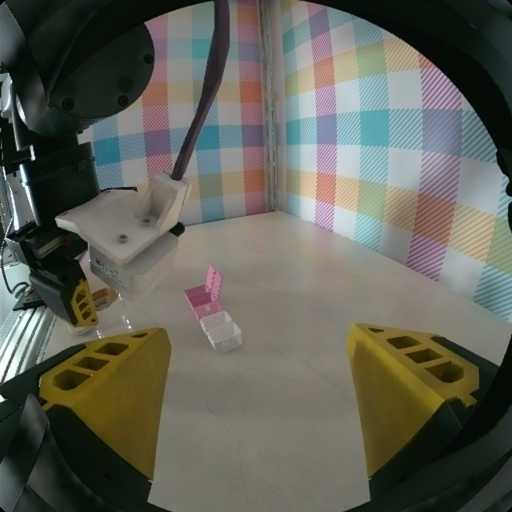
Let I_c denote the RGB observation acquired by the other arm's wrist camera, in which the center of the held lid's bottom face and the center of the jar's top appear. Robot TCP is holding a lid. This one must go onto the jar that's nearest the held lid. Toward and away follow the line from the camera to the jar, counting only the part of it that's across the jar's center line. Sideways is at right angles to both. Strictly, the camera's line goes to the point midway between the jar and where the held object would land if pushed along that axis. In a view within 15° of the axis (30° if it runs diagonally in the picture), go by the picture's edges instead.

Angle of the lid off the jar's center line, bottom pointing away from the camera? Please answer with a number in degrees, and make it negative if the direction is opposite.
5

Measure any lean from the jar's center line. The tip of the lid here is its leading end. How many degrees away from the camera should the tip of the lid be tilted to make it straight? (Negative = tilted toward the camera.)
-5°
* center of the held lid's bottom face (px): x=107, y=310
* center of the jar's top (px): x=111, y=323
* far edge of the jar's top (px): x=107, y=315
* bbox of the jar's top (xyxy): [96, 313, 126, 334]
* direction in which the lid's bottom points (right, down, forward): [0.03, 0.86, 0.51]
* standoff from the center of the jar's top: 15.8 mm
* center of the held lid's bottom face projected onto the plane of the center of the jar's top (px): x=112, y=323
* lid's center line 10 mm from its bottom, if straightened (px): x=104, y=301
